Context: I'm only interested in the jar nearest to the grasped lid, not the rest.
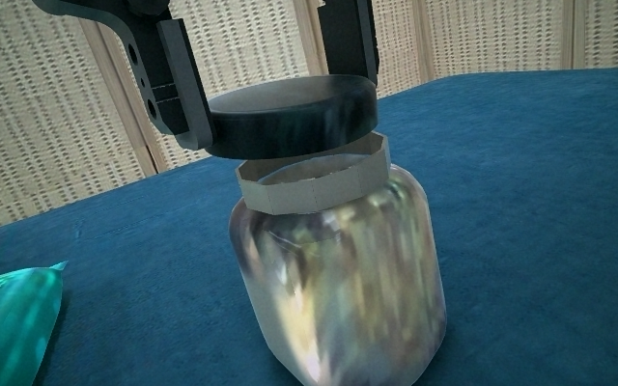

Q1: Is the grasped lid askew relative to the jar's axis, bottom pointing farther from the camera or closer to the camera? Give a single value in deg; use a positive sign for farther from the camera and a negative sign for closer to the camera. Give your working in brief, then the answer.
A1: If it were straight, the grasped lid would be seen about 78° from end-on
It's seen about 75° from end-on
Its top leans 78 - 75 = 3° closer to the camera, so its bottom points farther from the camera
Answer: 3

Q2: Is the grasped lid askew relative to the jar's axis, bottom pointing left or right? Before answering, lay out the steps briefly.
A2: Bottom at (290, 129)
10 mm back along its center line: (285, 103)
If it were straight, that would be at (283, 103)
The difference has a component of 1.7 px right
At about 2.67 px/mm, that's 1.7 / 2.67 = 0.6 mm
Its top leans asin(0.6 / 10) = 3° that way, so its bottom points left
Answer: Left
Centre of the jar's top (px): (309, 153)
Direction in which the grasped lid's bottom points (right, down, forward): [0.15, 0.89, 0.42]

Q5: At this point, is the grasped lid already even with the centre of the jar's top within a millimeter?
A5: No
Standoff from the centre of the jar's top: 11.0 mm
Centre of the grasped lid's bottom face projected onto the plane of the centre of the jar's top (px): (296, 155)
